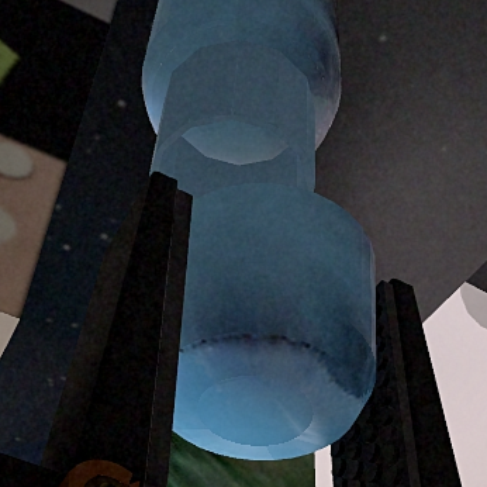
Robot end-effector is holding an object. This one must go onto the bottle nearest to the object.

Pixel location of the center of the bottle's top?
[231, 185]

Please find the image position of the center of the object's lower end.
[266, 265]

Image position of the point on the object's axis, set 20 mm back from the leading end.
[259, 351]

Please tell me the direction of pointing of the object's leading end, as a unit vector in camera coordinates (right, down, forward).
[0.04, -0.72, 0.69]

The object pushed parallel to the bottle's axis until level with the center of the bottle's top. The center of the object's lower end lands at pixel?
[271, 179]

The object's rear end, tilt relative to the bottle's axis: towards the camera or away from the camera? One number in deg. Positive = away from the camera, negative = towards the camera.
5

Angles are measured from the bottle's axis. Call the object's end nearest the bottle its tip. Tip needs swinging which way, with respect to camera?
Away from the camera.

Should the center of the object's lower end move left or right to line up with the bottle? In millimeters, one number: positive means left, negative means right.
7.6

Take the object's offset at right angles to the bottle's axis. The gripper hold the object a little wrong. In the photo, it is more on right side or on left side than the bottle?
Right side

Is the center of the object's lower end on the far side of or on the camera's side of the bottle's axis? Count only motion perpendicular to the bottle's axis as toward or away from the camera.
Camera's side

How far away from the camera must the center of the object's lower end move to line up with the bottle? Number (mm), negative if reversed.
2.3

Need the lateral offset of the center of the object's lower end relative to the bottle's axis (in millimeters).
8.0
